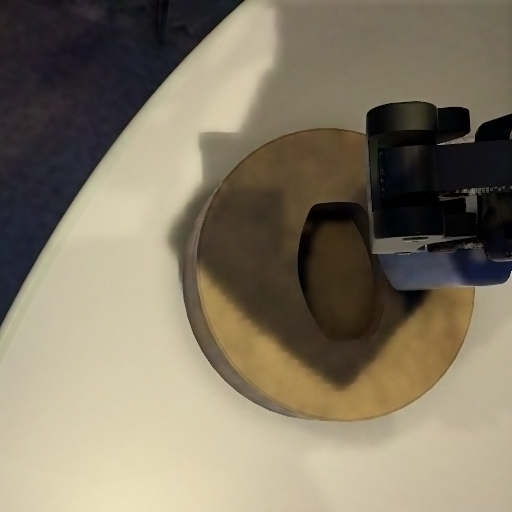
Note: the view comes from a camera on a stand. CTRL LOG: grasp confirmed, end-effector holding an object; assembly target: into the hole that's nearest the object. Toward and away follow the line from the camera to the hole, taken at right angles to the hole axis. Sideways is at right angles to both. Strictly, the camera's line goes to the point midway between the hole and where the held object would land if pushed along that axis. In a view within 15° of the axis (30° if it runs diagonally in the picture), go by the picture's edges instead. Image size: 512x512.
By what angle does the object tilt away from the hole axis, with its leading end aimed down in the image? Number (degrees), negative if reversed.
-7
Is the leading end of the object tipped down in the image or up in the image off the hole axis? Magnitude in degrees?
7° up
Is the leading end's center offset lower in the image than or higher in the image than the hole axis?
Higher
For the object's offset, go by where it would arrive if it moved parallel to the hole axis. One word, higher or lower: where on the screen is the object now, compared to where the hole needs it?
higher
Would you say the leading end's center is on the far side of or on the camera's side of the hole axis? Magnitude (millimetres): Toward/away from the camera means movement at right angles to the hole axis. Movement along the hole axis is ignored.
27.6 mm to the far side
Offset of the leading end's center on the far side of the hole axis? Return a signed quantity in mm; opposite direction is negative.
27.6
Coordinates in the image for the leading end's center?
[408, 226]
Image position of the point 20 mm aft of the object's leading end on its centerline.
[439, 220]
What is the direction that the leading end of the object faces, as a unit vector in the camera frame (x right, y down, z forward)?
[-0.33, 0.08, 0.94]
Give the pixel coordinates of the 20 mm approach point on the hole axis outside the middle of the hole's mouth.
[366, 259]
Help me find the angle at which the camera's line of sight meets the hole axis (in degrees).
24
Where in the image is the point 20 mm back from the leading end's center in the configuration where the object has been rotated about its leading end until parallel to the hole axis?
[436, 213]
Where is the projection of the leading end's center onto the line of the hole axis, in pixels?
[348, 267]
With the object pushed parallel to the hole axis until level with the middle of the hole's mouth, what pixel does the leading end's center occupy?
[402, 229]
